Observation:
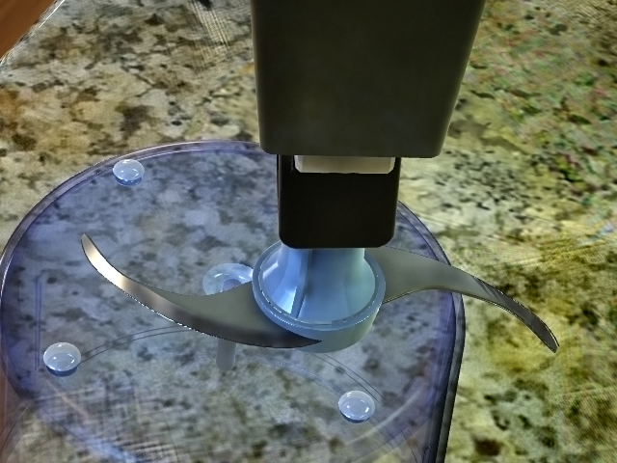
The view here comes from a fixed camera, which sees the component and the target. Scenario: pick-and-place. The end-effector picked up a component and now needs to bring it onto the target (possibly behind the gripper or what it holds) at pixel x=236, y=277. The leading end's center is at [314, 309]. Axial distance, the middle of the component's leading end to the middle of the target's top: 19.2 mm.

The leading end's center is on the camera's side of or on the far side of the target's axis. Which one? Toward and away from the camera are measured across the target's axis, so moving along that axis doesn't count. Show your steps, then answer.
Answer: Leading end at [314, 309], target at [236, 277]
Gap along the axis ≈ 19.2 mm
Pushed straight on, it lands at [305, 368]
Its miss has a component of 81.2 px towards the camera
Scale that way ≈ 3.04 px/mm
Offset = 81.2 / 3.04 = 26.7 mm
Answer: Camera's side

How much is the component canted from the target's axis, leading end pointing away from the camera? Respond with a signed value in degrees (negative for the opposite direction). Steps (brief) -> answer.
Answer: If it were straight, the component would be seen about 45° from end-on
It's seen about 43° from end-on
Its top leans 45 - 43 = 2° towards the camera, so its leading end points away from the camera
Answer: 2

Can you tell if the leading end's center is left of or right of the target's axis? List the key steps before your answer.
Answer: Leading end at [314, 309], target at [236, 277]
Gap along the axis ≈ 19.2 mm
Pushed straight on, it lands at [305, 368]
Its miss has a component of 79.7 px right
Scale that way ≈ 4.21 px/mm
Offset = 79.7 / 4.21 = 18.9 mm
Answer: Right

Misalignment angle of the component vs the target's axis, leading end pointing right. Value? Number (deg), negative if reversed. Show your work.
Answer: Leading end at [314, 309]
10 mm back along its center line: [319, 277]
If it were straight, that would be at [320, 277]
The difference has a component of 1.2 px left
At about 4.67 px/mm, that's 1.2 / 4.67 = 0.3 mm
Its top leans asin(0.3 / 10) = 2° that way, so its leading end points right
Answer: 2

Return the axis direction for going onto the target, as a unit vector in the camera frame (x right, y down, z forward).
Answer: [-0.11, 0.74, 0.67]

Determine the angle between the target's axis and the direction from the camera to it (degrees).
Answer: 46°

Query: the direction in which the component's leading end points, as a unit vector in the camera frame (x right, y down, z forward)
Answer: [-0.08, 0.72, 0.68]

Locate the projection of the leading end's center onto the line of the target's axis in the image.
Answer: [242, 218]
